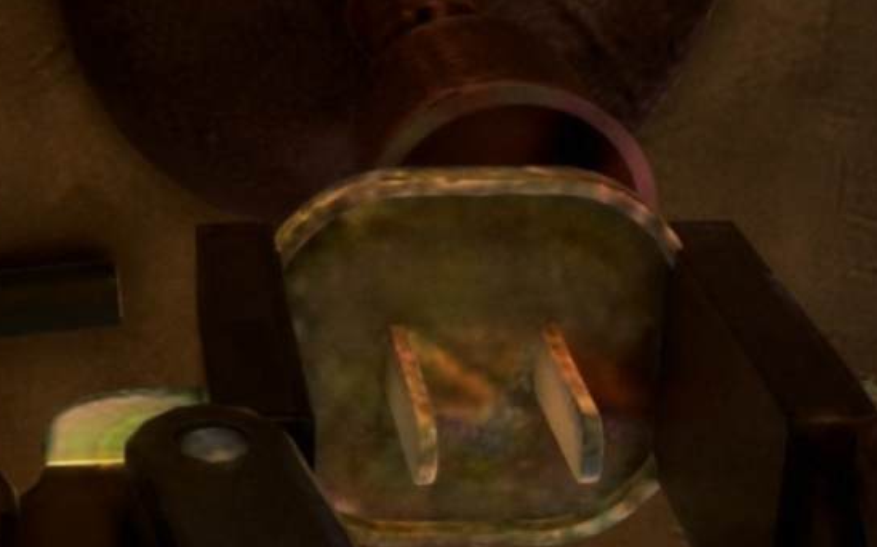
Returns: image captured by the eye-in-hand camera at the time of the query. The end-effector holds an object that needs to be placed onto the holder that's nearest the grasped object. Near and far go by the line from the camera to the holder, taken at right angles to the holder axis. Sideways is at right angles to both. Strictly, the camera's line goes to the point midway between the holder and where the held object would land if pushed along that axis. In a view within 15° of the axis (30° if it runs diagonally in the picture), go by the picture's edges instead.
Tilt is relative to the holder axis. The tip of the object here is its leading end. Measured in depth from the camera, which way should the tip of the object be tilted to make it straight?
Toward the camera

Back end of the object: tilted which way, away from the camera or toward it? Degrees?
Toward the camera, 4°

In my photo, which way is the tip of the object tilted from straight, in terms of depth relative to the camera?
Away from the camera

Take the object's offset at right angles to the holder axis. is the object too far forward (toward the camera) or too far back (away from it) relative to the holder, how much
too far forward, 5.3 mm

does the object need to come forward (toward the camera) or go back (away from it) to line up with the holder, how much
back, 5.3 mm

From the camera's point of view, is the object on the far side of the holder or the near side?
The near side

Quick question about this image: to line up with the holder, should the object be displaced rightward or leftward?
It should be displaced rightward.

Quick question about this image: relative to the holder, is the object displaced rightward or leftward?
It's displaced leftward.

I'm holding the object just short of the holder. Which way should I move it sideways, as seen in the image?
Right.
